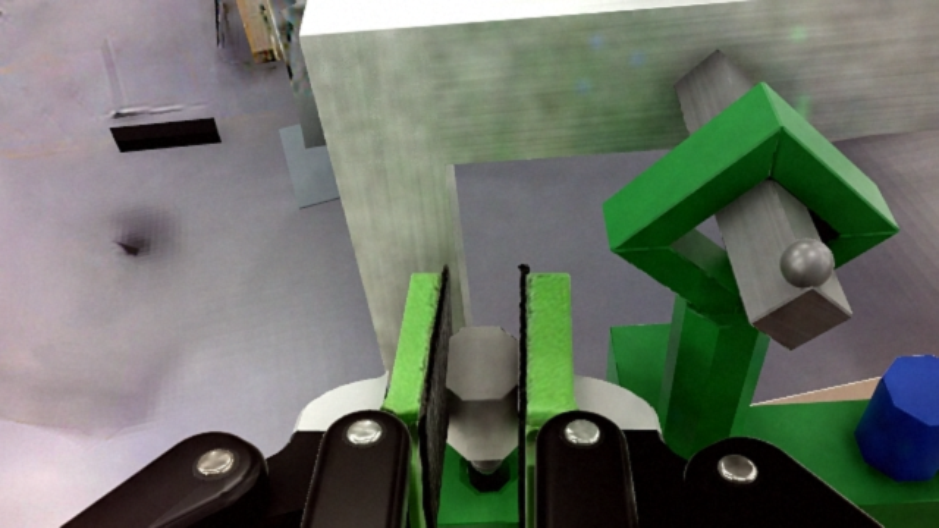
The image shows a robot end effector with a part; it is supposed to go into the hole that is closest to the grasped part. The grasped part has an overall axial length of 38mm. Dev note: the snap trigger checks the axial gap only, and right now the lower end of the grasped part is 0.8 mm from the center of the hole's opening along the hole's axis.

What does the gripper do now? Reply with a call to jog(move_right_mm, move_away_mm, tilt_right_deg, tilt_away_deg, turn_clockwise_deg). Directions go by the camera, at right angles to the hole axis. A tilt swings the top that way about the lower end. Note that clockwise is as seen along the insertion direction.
jog(0.1, 0.0, -2, 1, 0)

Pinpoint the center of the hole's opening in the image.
[488, 468]

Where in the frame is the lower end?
[487, 466]

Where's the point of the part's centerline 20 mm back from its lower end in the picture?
[484, 415]

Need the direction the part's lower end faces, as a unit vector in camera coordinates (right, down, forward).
[0.04, 0.67, 0.74]

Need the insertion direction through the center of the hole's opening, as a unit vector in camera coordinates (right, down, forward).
[0.08, 0.68, 0.73]

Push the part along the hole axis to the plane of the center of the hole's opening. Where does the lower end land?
[487, 468]
